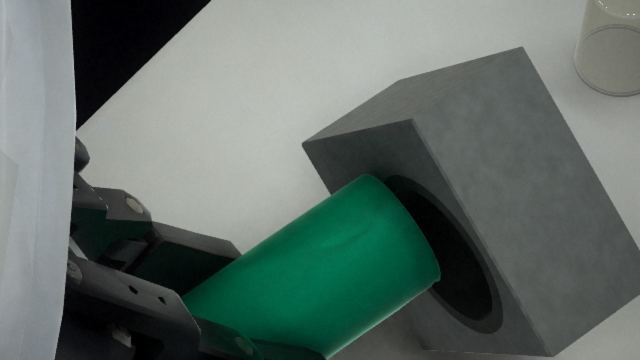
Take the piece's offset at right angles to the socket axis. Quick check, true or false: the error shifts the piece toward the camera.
False
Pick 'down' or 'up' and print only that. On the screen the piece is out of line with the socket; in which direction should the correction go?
down
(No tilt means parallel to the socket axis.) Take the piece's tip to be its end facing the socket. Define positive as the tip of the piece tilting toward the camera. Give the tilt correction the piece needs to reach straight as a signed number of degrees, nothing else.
-8
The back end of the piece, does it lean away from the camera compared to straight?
Yes
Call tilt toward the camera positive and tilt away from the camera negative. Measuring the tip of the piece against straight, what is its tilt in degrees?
+8°
